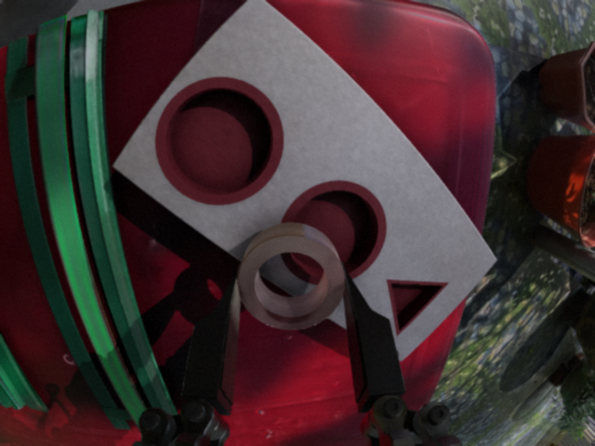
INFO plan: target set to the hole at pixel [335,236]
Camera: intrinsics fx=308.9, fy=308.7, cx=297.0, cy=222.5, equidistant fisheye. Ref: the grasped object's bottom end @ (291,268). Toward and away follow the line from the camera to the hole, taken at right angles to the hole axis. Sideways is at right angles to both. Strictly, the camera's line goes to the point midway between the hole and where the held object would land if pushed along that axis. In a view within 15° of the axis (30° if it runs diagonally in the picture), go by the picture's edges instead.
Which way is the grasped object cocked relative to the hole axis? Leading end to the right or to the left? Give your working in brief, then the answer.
Leading end at (291,268)
10 mm back along its center line: (291,278)
If it were straight, that would be at (295,280)
The difference has a component of 2.8 px to the left
At about 2.46 px/mm, that's 2.8 / 2.46 = 1.1 mm
Its back end leans asin(1.1 / 10) = 6° that way, so its leading end points to the right
Final answer: Right
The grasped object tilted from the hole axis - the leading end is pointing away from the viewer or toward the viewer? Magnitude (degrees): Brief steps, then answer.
Leading end at (291,268)
10 mm back along its center line: (291,278)
If it were straight, that would be at (295,280)
The difference has a component of 3.0 px toward the viewer
At about 2.11 px/mm, that's 3.0 / 2.11 = 1.4 mm
Its back end leans asin(1.4 / 10) = 8° that way, so its leading end points away from the viewer
Final answer: 8° away
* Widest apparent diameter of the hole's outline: 94 px
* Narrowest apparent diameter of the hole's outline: 83 px
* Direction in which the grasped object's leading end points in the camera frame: [-0.02, -0.27, 0.96]
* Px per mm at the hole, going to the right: 2.2
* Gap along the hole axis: 8.4 mm
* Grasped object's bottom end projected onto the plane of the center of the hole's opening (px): (288,260)
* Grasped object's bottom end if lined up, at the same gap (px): (340,243)
